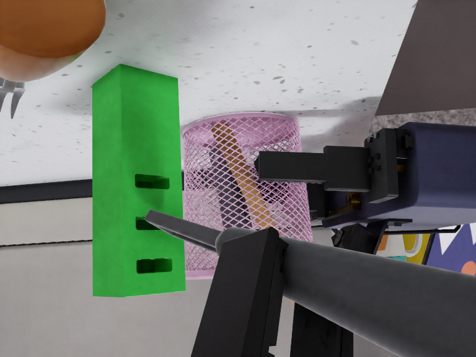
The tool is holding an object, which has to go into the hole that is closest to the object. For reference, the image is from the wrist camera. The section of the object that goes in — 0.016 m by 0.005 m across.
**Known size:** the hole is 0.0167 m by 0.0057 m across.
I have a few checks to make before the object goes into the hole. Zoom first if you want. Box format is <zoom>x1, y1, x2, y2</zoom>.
<zoom>100, 140, 260, 300</zoom>
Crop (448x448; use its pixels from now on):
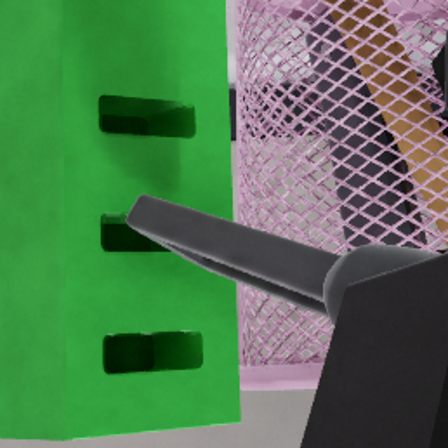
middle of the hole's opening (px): (151, 232)
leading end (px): (167, 229)
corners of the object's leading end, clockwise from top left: (137, 191), (213, 236), (196, 266), (120, 222)
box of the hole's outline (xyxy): [100, 212, 199, 251]
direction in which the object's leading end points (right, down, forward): [-0.55, -0.07, 0.83]
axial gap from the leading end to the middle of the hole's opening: 5 mm
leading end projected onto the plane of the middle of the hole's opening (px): (150, 232)

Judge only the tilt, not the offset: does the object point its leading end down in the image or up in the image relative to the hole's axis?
up

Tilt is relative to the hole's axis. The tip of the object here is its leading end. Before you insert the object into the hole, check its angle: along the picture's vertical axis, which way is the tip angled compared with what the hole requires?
Up

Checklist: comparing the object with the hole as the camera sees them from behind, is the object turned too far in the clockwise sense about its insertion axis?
Yes

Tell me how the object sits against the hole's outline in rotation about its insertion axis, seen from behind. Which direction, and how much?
Clockwise, 27 degrees

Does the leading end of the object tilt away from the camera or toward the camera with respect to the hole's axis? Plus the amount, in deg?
away, 10°

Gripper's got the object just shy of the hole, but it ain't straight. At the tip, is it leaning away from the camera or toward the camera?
Away
